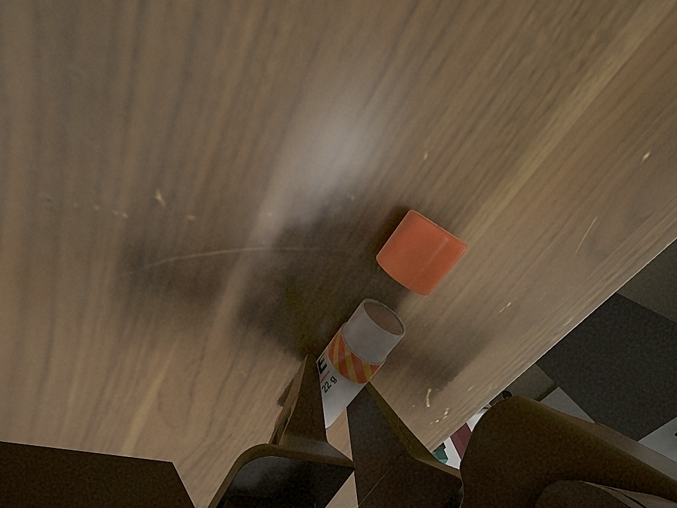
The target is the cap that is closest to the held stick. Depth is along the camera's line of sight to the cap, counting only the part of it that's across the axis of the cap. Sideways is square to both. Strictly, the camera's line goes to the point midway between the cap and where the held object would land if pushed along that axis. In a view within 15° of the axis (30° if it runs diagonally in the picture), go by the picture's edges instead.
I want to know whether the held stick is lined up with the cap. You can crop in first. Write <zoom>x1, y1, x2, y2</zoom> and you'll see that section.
<zoom>250, 200, 490, 440</zoom>
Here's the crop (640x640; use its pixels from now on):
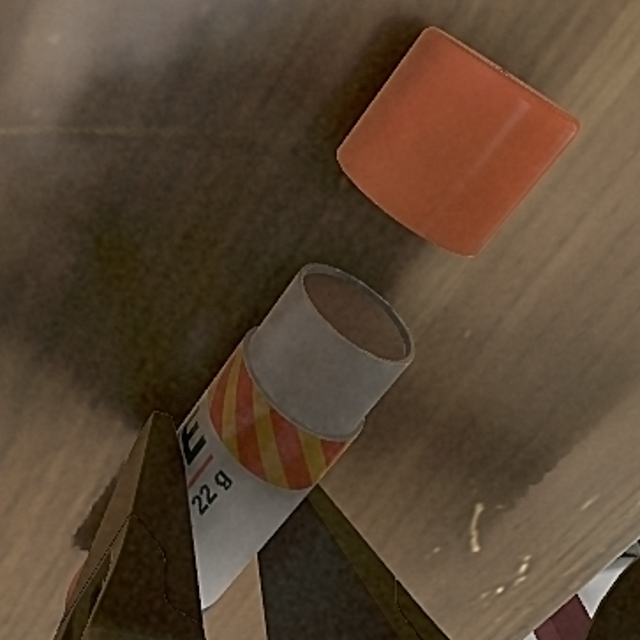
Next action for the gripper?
Move the held stick 5 mm left and 5 mm toward the camera. Then push it straight in.
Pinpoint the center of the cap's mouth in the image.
(406, 199)
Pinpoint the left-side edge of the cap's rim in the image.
(343, 152)
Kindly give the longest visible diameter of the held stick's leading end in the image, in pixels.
144 px
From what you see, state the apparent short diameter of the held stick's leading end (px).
57 px
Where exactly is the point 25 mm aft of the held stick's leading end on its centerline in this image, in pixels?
(283, 404)
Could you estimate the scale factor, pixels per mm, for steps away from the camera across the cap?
1.5
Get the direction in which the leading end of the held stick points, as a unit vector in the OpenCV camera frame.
[0.50, -0.80, -0.32]
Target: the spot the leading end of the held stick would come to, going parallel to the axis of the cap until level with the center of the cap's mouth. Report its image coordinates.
(435, 211)
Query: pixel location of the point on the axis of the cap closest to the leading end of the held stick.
(327, 301)
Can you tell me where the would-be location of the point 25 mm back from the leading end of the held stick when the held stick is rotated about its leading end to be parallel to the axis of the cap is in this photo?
(282, 403)
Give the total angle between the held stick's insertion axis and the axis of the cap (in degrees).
1°
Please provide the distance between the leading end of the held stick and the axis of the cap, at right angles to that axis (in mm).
7 mm
